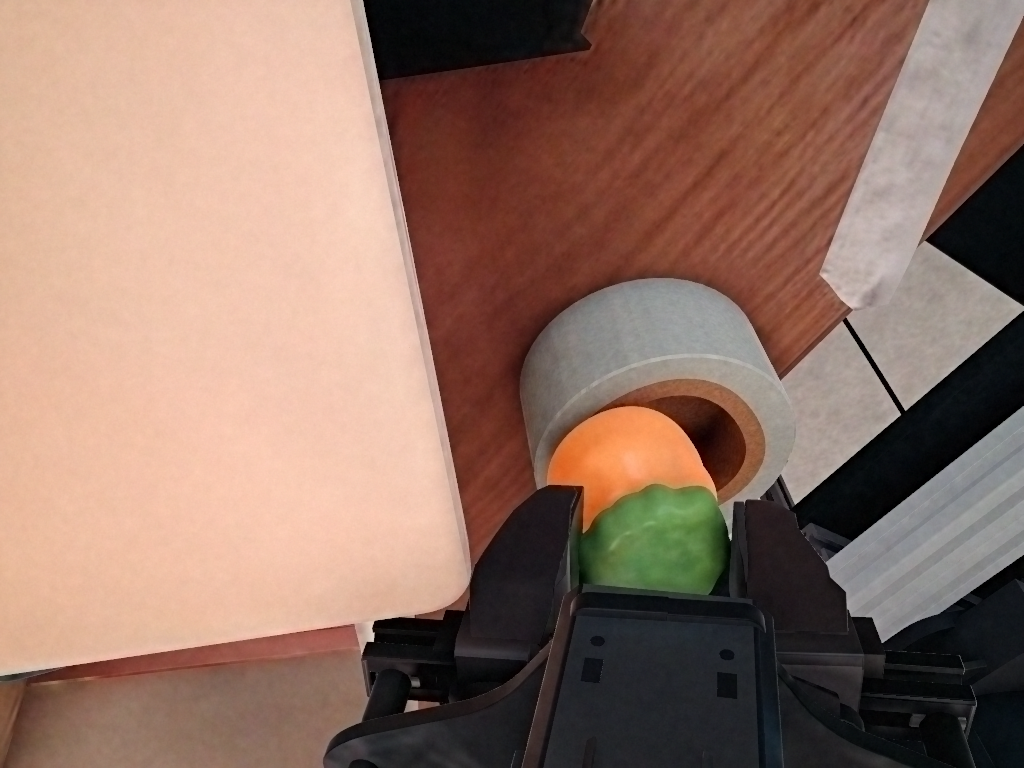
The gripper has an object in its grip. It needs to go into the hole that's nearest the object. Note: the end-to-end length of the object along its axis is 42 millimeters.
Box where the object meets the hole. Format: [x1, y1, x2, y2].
[430, 350, 840, 760]
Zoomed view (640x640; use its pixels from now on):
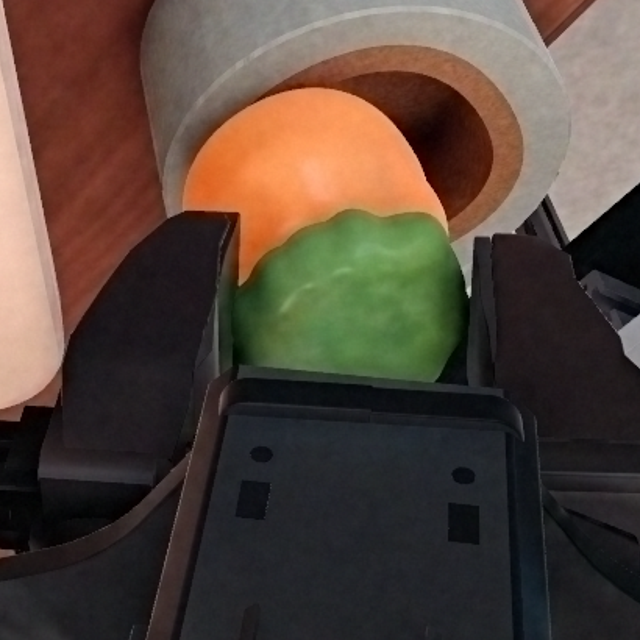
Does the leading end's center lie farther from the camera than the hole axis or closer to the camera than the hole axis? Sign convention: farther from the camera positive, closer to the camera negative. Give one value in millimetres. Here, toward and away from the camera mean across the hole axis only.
-6.1
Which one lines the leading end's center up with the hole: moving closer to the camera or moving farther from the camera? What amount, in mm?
6.1 mm farther
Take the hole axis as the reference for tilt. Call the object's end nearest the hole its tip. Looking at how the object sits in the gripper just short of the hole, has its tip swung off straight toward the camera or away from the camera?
Its tip has swung 20.7° away from the camera.
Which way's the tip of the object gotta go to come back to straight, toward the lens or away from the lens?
Toward
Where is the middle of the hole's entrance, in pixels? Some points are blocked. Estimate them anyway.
[368, 169]
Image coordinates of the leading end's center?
[306, 201]
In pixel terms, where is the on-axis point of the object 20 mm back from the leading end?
[329, 263]
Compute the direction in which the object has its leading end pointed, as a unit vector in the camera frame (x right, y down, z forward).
[-0.04, -0.34, 0.94]
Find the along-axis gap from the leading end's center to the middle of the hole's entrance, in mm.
8.3
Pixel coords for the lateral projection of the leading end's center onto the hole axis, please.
[380, 207]
